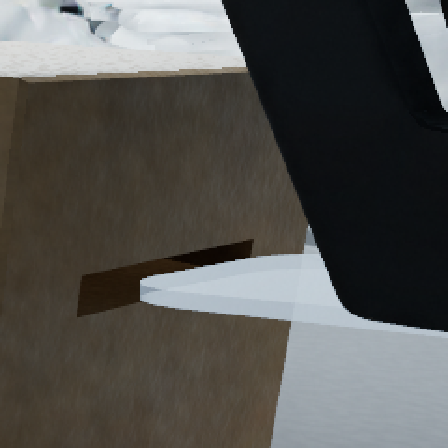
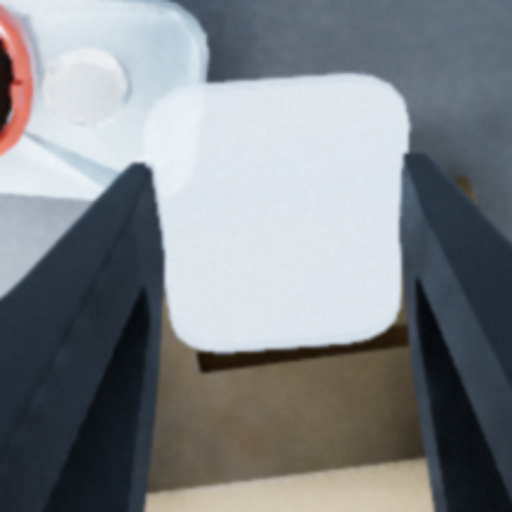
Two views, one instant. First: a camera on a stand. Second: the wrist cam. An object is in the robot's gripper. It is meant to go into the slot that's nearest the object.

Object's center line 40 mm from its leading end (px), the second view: (275, 129)
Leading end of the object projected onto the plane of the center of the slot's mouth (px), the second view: (288, 350)
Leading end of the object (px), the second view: (287, 343)
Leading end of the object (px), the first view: (203, 274)
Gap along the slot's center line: 2 mm
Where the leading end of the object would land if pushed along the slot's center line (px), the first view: (188, 271)
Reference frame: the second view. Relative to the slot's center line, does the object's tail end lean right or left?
Right
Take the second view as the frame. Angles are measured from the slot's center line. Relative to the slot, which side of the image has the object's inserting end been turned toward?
Left
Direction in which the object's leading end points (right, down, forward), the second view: [0.04, 0.82, 0.57]
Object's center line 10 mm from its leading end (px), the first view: (311, 283)
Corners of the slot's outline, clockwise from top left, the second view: (195, 352), (427, 321), (432, 342), (194, 374)
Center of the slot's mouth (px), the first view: (171, 275)
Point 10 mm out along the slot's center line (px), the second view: (302, 294)
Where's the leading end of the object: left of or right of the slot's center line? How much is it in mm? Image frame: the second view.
Left, 3 mm
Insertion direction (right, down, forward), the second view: [0.14, 0.88, 0.45]
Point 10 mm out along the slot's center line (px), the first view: (281, 298)
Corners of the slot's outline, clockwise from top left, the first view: (81, 275), (253, 238), (247, 275), (76, 318)
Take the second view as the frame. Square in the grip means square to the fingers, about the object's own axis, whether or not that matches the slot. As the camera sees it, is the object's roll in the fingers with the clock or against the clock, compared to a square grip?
against the clock
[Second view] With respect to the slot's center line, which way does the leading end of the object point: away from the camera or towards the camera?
Away
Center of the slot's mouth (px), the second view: (311, 347)
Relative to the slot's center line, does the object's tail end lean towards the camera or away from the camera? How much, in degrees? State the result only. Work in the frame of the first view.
Towards, 7°
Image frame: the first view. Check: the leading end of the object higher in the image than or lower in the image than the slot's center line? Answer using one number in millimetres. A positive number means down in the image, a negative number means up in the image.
-1
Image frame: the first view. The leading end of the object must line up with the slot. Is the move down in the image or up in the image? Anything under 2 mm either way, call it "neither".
neither
